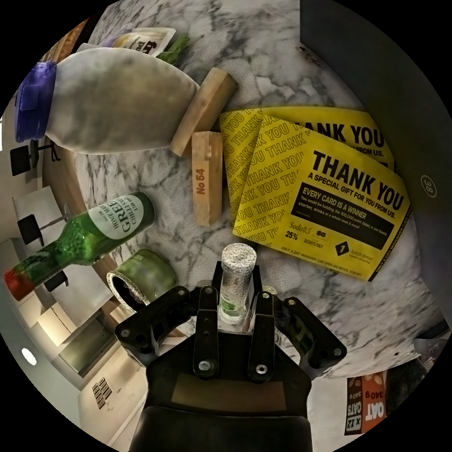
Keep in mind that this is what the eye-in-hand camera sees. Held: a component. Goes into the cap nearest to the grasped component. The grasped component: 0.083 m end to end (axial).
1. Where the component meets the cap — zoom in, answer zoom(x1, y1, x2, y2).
zoom(170, 230, 280, 340)
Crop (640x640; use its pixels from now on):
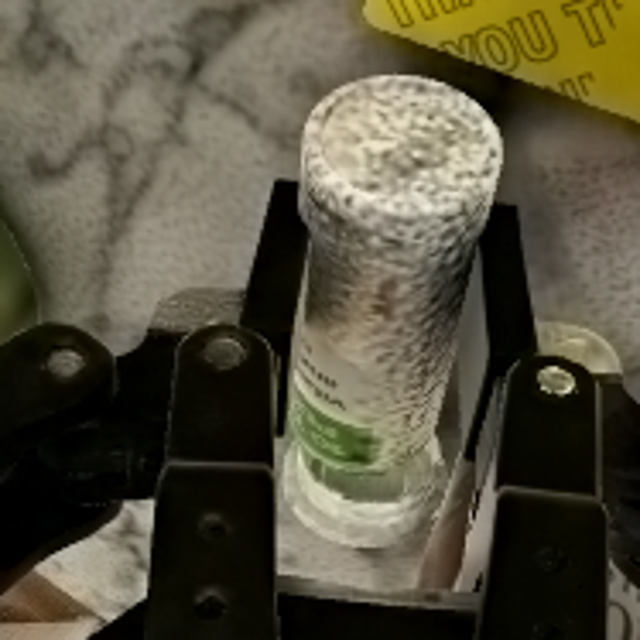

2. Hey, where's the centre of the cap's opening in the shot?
[370, 448]

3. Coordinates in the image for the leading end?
[360, 427]

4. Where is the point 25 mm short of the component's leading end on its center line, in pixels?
[370, 362]

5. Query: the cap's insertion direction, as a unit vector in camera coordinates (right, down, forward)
[-0.09, 0.90, 0.42]

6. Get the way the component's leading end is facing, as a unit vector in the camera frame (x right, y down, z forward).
[-0.05, 0.82, 0.58]

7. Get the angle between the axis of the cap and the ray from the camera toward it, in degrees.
39

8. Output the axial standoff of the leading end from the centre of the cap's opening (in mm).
3.0

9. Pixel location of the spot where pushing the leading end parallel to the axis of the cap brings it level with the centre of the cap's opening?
[358, 436]

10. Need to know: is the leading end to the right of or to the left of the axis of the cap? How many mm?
2.8 mm left

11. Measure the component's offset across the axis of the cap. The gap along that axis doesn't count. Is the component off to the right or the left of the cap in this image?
The left

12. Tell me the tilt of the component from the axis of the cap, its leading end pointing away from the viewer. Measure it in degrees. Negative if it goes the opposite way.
11

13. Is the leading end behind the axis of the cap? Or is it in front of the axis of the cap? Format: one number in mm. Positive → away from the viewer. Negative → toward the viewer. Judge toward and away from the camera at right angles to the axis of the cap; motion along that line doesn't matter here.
2.6
